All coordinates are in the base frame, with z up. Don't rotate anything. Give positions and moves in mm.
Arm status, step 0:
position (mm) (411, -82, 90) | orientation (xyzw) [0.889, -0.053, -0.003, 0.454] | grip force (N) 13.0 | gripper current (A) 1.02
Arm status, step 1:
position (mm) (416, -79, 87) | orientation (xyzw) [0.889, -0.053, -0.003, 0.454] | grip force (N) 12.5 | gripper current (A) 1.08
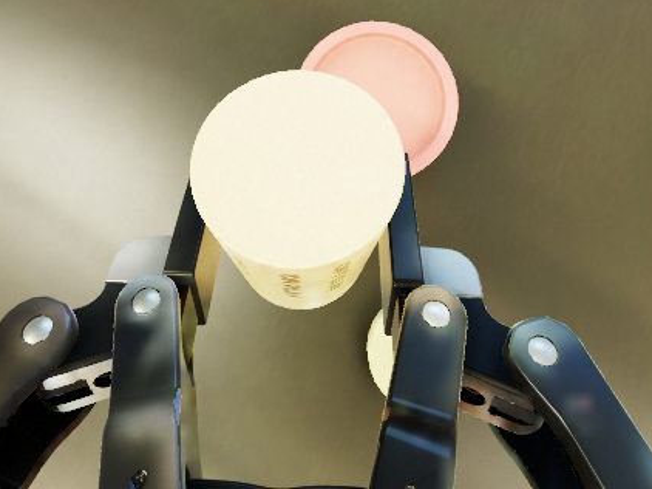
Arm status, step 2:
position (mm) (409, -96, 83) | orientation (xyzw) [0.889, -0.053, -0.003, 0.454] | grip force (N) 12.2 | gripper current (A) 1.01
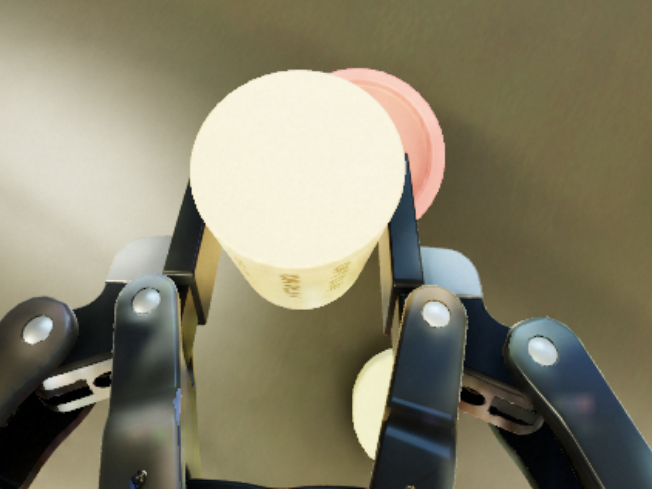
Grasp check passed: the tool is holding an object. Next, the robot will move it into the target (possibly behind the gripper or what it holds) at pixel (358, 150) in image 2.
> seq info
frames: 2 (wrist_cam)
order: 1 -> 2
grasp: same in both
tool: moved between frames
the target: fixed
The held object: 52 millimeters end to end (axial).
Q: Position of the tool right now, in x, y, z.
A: (409, -96, 83)
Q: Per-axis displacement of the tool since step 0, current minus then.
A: (-2, -14, -7)
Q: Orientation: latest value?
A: [0.889, -0.053, -0.003, 0.454]
